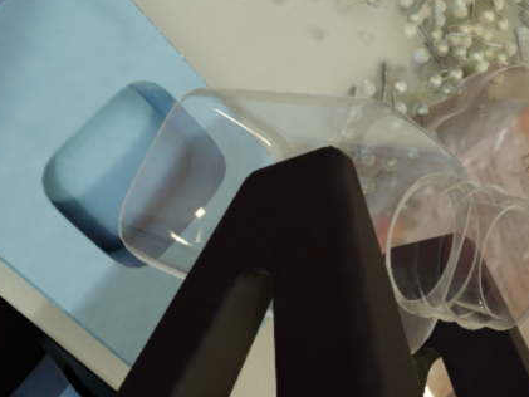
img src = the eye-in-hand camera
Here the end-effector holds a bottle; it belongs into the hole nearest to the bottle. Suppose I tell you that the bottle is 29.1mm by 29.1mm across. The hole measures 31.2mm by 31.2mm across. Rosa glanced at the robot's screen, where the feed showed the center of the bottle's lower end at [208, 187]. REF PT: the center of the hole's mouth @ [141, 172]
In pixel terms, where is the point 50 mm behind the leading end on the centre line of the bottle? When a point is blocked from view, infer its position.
[446, 246]
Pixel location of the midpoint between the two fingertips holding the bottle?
[368, 206]
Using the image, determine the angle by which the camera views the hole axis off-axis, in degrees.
21°
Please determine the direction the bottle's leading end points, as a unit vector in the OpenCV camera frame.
[-0.72, 0.00, 0.69]
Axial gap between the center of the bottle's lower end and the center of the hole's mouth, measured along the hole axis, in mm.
32 mm
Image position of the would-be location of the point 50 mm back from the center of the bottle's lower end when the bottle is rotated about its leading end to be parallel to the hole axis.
[403, 229]
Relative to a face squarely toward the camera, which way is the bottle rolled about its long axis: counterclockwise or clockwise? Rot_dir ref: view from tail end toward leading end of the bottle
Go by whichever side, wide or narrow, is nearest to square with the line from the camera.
Clockwise
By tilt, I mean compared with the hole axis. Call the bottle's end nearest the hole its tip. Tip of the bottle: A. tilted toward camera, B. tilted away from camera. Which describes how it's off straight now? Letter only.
A
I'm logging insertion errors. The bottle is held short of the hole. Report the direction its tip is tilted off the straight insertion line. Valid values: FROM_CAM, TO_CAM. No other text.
TO_CAM
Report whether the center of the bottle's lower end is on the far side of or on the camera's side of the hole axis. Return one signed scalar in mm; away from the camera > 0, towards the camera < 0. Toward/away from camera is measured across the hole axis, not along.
0
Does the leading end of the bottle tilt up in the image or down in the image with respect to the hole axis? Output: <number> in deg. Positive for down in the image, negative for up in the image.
-1
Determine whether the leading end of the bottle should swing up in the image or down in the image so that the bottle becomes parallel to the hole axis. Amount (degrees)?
Down, 1°
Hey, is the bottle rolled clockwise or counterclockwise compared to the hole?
Counterclockwise
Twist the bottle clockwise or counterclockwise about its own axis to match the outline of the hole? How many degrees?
Clockwise, 17°
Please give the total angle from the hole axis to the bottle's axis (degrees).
9°
